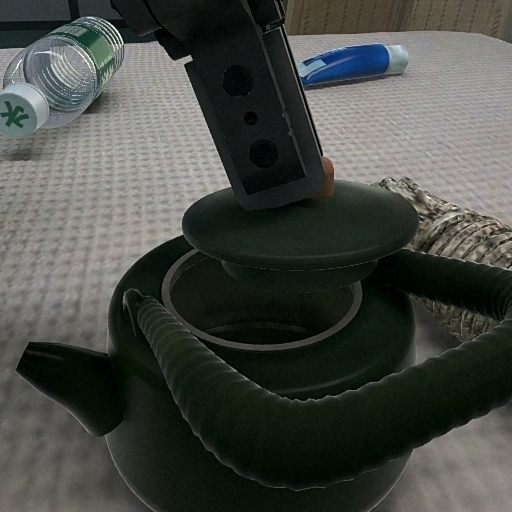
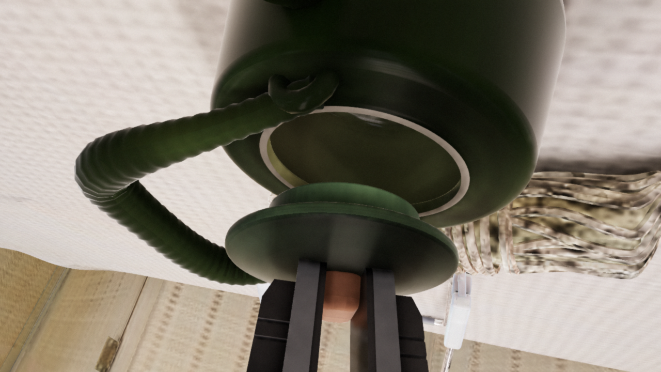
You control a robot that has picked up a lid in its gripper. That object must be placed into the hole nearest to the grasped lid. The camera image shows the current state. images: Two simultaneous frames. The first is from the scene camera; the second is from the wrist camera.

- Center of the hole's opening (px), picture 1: [261, 283]
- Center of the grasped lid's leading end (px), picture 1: [298, 257]
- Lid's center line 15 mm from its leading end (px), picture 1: [298, 204]
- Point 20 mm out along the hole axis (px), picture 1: [262, 221]
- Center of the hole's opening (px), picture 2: [360, 172]
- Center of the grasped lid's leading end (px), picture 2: [343, 219]
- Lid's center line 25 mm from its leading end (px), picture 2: [336, 308]
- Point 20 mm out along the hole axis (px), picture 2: [345, 241]
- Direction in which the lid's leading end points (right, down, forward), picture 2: [0.08, -0.87, 0.49]
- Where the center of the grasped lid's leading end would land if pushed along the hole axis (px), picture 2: [350, 187]
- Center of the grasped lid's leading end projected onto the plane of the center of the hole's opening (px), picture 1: [297, 287]
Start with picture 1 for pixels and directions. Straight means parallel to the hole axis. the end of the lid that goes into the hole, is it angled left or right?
right
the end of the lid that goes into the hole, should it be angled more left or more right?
left
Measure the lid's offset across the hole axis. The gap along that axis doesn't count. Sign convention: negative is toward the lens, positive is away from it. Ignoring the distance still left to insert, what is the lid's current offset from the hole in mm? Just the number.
-1.6
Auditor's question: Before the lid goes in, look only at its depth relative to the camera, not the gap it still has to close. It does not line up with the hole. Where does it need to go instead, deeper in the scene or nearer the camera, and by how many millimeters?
Deeper in the scene, 1.6 mm
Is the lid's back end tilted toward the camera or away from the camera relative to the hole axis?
Away
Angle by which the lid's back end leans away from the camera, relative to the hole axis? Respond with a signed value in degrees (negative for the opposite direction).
7
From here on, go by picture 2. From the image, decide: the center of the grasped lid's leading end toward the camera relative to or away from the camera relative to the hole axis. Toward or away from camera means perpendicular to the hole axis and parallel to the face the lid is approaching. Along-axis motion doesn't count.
Away
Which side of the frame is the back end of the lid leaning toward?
Right
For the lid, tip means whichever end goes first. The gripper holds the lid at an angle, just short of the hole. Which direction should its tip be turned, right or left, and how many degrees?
Right, 8 degrees
